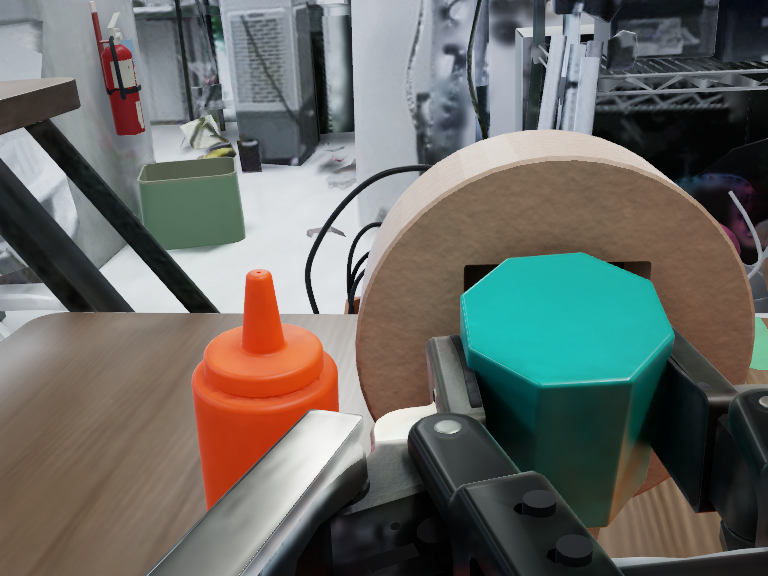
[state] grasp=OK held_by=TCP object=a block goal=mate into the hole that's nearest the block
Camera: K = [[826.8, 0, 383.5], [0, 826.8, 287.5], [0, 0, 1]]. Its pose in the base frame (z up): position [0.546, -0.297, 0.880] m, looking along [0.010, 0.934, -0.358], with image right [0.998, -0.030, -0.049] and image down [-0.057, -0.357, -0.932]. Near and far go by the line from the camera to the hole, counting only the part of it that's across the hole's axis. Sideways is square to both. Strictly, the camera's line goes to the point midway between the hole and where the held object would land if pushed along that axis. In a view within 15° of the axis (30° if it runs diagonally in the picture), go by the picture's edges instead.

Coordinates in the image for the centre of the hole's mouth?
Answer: [553, 352]

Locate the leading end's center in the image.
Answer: [539, 328]

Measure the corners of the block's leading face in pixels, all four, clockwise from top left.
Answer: [499, 257], [589, 250], [574, 391], [495, 397]

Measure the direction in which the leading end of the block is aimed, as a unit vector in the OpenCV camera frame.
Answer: [-0.05, -0.60, 0.80]

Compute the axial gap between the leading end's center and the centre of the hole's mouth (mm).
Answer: 11

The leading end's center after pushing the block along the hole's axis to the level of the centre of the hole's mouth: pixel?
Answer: [532, 309]

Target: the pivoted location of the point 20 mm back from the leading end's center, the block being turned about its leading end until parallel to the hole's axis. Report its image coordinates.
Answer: [554, 370]

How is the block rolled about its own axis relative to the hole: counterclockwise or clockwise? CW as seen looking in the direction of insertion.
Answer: Counterclockwise

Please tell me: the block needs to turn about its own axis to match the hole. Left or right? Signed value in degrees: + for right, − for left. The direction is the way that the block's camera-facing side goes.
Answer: 2

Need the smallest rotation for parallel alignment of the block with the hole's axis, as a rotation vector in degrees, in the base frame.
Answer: [-16, 1, -4]

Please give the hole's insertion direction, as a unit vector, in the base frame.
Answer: [0.06, 1.00, 0.00]

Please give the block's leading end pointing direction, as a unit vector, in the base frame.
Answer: [-0.01, 0.96, 0.28]

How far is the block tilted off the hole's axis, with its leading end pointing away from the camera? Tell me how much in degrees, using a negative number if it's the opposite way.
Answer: -17

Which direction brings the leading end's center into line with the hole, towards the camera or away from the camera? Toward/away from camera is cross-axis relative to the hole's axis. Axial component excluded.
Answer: Away

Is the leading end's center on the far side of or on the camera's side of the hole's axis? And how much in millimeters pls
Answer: 12 mm to the camera's side

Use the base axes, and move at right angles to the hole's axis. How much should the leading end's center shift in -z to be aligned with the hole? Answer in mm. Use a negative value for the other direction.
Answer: 11

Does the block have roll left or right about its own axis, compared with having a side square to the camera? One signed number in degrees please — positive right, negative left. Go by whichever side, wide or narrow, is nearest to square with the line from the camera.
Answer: 16

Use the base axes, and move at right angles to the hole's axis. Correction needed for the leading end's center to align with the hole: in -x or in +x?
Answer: +x
